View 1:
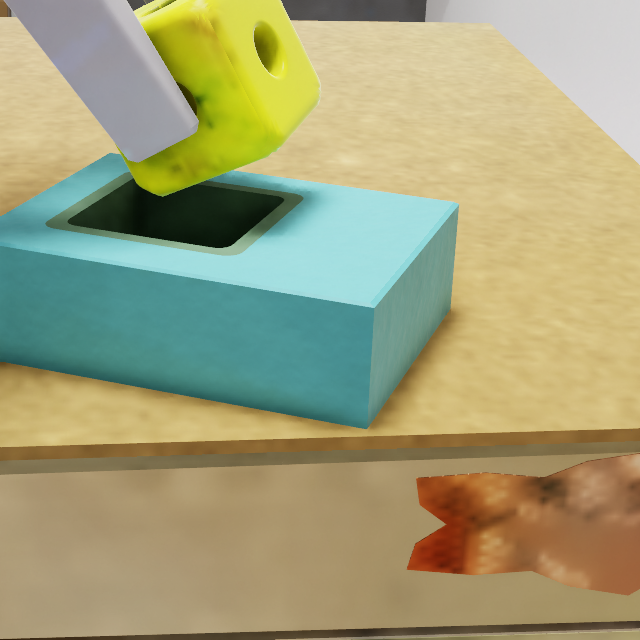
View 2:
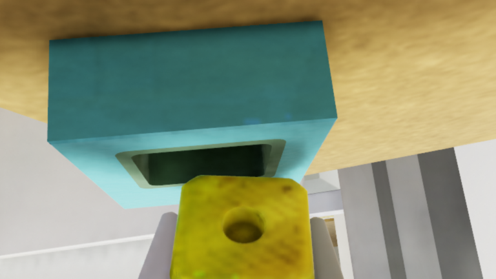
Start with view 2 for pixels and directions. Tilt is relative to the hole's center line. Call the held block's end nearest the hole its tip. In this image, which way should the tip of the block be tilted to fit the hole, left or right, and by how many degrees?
Left, 7 degrees
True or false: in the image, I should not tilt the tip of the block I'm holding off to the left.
False
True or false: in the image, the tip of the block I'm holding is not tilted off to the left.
True
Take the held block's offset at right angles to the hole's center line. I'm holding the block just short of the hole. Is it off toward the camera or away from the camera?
It's off away from the camera.
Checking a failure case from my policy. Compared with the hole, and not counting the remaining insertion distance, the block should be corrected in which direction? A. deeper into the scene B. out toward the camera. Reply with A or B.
B
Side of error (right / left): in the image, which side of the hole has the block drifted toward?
Right
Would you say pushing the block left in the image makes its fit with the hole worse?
No
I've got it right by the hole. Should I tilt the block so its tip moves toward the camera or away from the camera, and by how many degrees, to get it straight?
Tip toward the camera, 28°
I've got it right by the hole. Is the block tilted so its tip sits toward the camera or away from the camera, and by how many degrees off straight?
Tip away from the camera, 28°
